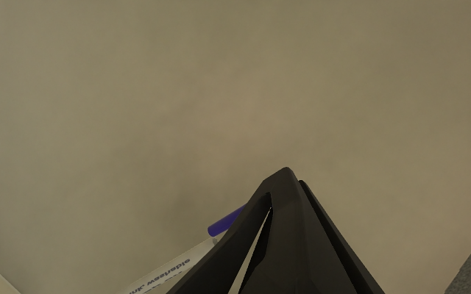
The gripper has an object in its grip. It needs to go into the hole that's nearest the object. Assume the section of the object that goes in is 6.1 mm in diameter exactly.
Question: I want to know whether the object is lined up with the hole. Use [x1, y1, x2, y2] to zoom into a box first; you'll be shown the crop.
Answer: [160, 180, 260, 280]
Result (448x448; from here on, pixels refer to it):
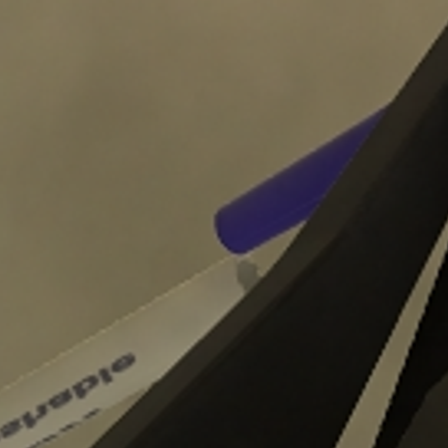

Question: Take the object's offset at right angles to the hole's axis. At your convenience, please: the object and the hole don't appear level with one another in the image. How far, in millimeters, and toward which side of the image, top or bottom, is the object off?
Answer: Toward the top, 6.3 mm

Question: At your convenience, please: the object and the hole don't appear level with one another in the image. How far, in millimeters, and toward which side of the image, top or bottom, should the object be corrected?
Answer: Toward the bottom, 6.3 mm

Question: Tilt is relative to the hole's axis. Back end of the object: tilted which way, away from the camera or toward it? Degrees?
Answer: Toward the camera, 26°

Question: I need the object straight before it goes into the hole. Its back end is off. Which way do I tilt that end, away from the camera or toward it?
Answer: Away from the camera.

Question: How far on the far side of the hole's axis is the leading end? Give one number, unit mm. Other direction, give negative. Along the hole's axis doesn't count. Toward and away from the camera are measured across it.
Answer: -6.8

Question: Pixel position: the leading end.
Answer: (235, 228)

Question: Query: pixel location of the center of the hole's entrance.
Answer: (252, 283)

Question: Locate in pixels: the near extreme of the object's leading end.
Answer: (218, 238)

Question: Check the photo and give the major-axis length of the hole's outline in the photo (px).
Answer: 59 px

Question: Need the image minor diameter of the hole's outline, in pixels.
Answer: 20 px

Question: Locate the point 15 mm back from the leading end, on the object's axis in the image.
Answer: (320, 179)

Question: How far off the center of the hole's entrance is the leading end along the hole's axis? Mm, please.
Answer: 3.8 mm

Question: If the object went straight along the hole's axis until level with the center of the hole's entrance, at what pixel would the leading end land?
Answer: (208, 244)

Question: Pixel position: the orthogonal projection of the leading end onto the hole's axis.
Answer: (279, 268)

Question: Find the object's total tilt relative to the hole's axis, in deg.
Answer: 26°
